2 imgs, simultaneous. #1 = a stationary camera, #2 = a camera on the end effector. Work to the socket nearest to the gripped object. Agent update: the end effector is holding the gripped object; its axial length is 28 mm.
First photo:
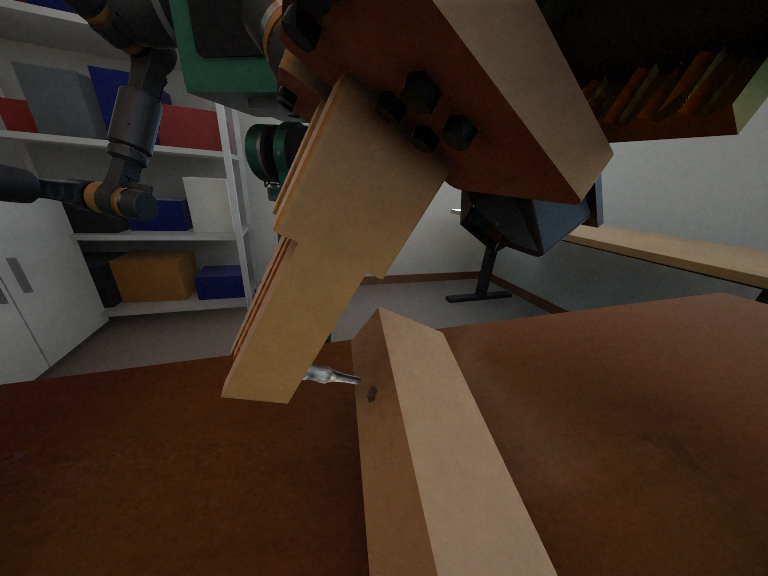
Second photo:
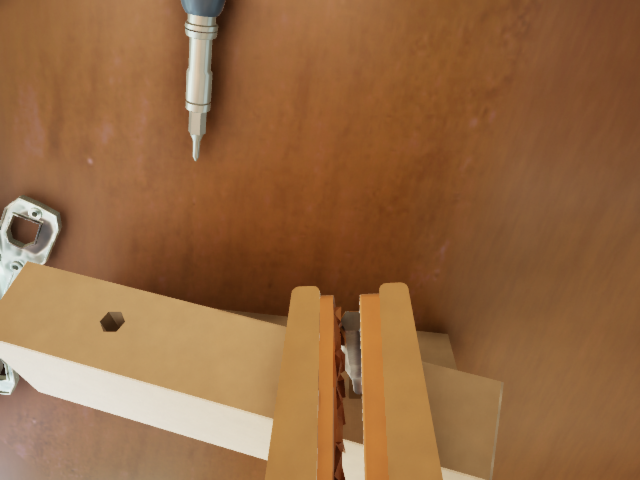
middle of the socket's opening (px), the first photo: [372, 393]
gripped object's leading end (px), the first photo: [359, 380]
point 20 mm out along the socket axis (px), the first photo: [309, 379]
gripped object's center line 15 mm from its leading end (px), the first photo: [311, 372]
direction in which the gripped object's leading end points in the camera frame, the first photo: [0.80, 0.34, 0.50]
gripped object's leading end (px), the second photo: [359, 389]
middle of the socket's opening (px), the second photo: [356, 387]
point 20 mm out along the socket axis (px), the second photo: [358, 344]
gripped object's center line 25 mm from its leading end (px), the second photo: [353, 330]
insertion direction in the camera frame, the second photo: [0.03, 0.58, 0.81]
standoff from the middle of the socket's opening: 6.0 mm
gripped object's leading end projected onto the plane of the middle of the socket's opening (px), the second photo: [358, 400]
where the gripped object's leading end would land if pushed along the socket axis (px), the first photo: [376, 385]
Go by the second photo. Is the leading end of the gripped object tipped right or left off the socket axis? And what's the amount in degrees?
right, 4°
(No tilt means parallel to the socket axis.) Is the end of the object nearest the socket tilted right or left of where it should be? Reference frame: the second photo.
right
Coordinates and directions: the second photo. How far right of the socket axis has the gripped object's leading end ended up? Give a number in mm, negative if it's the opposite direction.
0.6
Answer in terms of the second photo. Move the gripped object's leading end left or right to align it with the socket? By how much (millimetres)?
left, 0.6 mm
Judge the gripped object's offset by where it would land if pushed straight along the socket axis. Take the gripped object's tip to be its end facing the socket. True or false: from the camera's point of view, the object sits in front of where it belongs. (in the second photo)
True
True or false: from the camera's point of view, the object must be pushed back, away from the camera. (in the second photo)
True
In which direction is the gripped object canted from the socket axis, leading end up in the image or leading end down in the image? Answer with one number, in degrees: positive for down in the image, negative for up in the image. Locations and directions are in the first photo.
-3
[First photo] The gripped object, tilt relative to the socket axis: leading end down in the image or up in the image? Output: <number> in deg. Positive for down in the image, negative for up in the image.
-3
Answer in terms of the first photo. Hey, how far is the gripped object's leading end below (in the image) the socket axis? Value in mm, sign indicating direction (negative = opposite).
-2.5
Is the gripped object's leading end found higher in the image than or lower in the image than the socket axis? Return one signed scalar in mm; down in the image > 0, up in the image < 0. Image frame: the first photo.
-2.5
